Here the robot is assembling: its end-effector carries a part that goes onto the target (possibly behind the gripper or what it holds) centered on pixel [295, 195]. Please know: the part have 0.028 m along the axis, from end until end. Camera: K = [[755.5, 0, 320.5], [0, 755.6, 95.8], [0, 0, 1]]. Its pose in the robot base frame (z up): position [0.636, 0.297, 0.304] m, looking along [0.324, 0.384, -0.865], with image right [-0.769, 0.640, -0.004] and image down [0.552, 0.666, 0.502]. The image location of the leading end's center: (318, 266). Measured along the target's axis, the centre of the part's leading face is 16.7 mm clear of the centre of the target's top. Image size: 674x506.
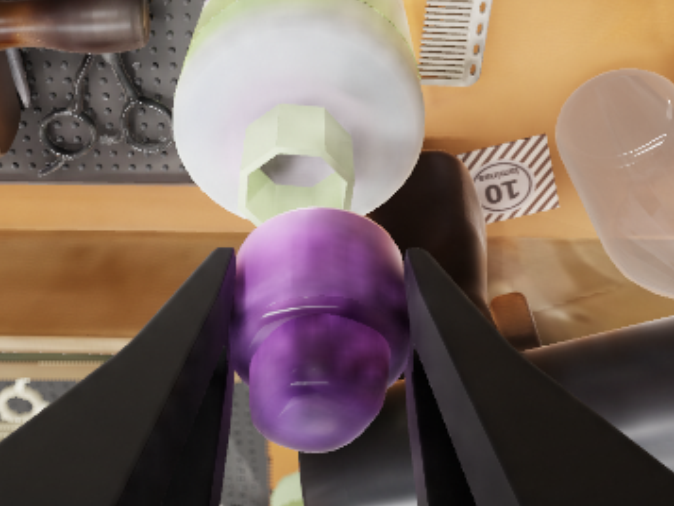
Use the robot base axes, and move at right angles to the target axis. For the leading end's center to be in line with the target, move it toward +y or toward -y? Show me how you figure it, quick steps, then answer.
Move to the right ≈ -4.5 mm, along [-0.75, 0.67, 0.00]
Move away from the viewer ≈ -1.5 mm, along [0.67, 0.75, 0.00]
y: -4.5 × 0.67 + -1.5 × 0.75 = -4.1 mm
Final answer: -y

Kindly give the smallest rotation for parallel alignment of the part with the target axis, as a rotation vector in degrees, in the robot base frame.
[3, -2, 0]

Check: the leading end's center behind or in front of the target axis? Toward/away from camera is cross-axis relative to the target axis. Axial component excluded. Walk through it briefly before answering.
Leading end at (318, 266), target at (295, 195)
Gap along the axis ≈ 16.7 mm
Pushed straight on, it lands at (319, 202)
Its miss has a component of 6.7 px away from the viewer
Scale that way ≈ 4.34 px/mm
Offset = 6.7 / 4.34 = 1.5 mm
Final answer: behind

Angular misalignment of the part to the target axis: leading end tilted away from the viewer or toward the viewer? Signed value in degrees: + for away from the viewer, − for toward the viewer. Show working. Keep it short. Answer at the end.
If it were straight, the part would be seen about 43° from end-on
It's seen about 46° from end-on
Its rear end leans 46 - 43 = 3° away from the viewer, so its leading end points toward the viewer
Final answer: -3

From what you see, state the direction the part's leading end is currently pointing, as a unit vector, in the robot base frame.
[-0.03, -0.06, -1.00]

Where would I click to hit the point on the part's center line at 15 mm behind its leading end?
(319, 341)

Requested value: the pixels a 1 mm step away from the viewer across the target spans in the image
4.4

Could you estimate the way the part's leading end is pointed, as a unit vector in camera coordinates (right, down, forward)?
[-0.01, -0.55, 0.83]
